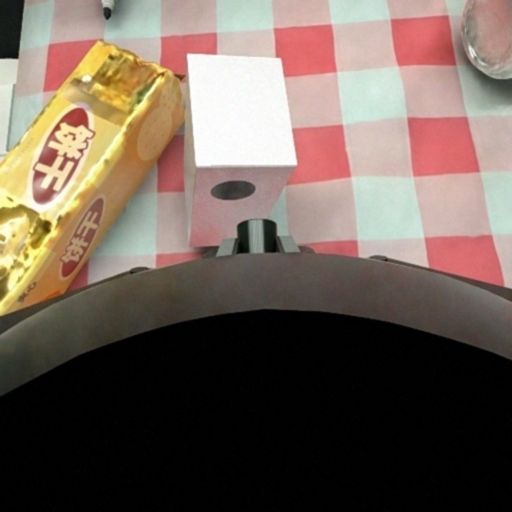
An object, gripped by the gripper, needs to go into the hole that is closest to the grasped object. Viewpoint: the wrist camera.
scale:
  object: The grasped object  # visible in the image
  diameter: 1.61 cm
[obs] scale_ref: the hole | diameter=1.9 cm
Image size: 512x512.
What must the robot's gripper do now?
Tilt the object's tail end 4° to the right, pivoting on its leading end. Move the object 8.0 mm to the left and 3.7 mm further from the camera. Then guide it straight in.
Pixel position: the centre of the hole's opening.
[233, 190]
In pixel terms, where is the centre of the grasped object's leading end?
[256, 225]
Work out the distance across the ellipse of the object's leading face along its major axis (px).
41 px
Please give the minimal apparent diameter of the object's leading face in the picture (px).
14 px
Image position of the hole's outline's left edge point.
[210, 193]
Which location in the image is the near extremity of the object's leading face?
[256, 218]
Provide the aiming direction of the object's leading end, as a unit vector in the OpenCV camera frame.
[-0.05, -0.96, 0.27]
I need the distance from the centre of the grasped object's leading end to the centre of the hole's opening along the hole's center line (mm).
17.7 mm
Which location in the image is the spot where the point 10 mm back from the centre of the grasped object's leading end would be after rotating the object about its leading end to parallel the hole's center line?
[259, 249]
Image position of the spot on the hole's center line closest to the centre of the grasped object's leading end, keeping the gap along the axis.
[237, 230]
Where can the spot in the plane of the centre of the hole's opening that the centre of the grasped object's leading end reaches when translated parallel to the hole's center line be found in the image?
[251, 185]
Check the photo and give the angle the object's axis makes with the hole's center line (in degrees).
4°
